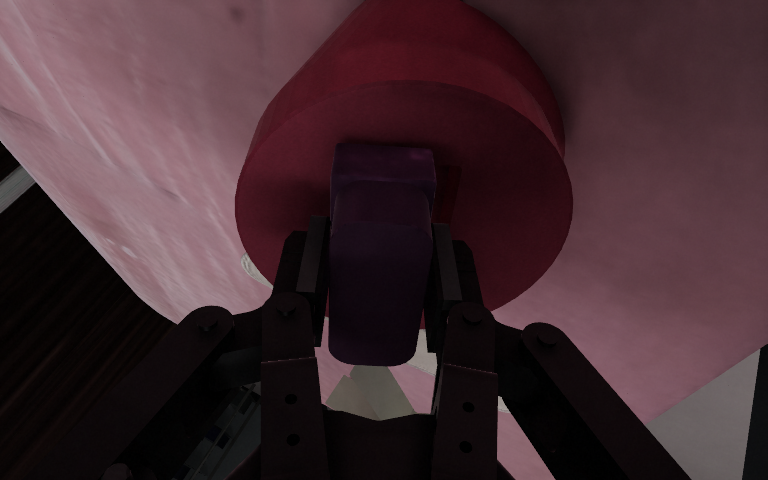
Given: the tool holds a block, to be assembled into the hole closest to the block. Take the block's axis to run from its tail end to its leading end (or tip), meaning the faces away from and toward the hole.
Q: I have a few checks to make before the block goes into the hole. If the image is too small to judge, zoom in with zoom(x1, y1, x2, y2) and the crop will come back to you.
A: zoom(200, 0, 580, 380)
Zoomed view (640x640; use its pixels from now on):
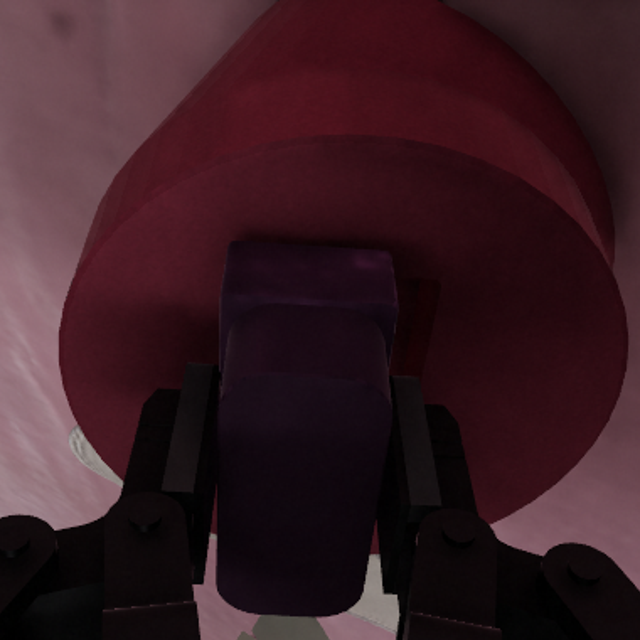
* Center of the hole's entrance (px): (340, 393)
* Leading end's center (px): (299, 377)
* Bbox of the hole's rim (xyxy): [259, 268, 442, 491]
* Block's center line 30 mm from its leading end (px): (297, 475)
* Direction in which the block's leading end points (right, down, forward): [0.00, -0.62, 0.78]
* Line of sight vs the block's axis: 37 degrees
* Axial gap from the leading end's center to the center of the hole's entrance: 7.5 mm
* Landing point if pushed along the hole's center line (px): (300, 354)
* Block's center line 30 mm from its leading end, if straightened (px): (295, 486)
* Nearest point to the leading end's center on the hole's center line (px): (341, 416)

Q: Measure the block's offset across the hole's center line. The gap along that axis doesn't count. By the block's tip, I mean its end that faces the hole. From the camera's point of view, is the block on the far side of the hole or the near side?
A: The near side

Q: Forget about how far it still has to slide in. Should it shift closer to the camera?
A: No

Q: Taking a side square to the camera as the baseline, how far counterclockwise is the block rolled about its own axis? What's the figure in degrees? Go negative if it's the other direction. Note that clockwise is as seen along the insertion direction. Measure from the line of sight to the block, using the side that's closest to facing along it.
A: -3

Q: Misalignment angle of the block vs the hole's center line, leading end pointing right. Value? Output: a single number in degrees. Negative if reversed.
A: -1

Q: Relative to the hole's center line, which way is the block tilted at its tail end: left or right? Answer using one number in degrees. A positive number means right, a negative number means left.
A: +1

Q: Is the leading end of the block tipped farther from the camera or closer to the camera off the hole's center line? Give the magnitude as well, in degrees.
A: Farther, 6 degrees
